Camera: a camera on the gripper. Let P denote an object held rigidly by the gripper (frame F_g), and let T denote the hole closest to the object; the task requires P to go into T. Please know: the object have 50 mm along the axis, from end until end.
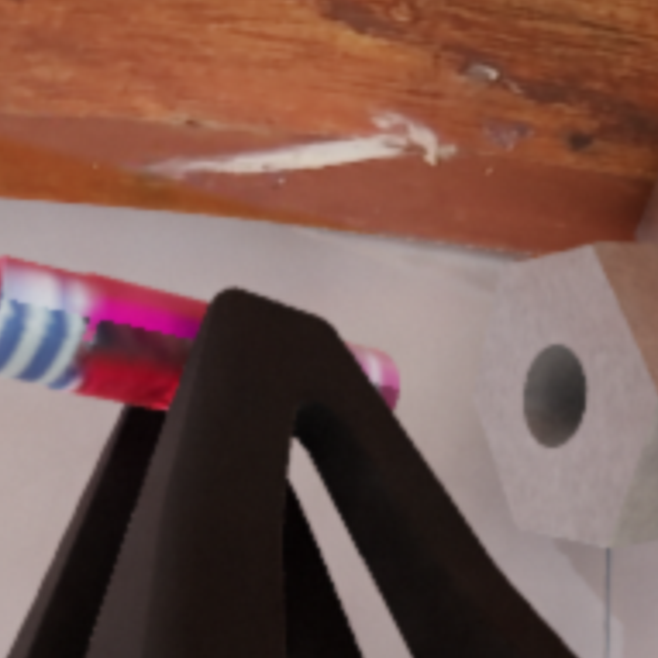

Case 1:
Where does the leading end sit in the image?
(366, 396)
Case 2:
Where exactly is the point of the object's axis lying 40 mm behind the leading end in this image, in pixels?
(70, 331)
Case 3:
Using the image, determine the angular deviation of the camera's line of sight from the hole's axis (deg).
55°
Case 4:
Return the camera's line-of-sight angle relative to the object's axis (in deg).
49°
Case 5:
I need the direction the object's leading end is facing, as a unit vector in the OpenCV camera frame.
[0.82, 0.16, 0.55]
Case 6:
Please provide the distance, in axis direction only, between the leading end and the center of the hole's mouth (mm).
29.8 mm
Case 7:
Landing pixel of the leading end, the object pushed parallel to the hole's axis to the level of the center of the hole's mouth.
(564, 381)
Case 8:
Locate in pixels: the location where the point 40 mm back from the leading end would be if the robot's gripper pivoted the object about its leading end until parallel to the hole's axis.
(37, 420)
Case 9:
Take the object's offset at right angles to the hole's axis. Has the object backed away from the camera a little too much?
No
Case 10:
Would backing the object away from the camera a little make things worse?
No
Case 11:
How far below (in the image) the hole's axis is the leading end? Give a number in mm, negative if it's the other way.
-2.0
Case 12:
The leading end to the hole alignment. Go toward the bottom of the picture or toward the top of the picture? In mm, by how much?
Down, 2.0 mm
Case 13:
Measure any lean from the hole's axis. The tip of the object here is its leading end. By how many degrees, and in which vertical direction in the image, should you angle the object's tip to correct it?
12° up
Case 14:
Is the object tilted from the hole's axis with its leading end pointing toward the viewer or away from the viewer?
Away
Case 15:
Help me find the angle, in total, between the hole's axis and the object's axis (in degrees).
22°
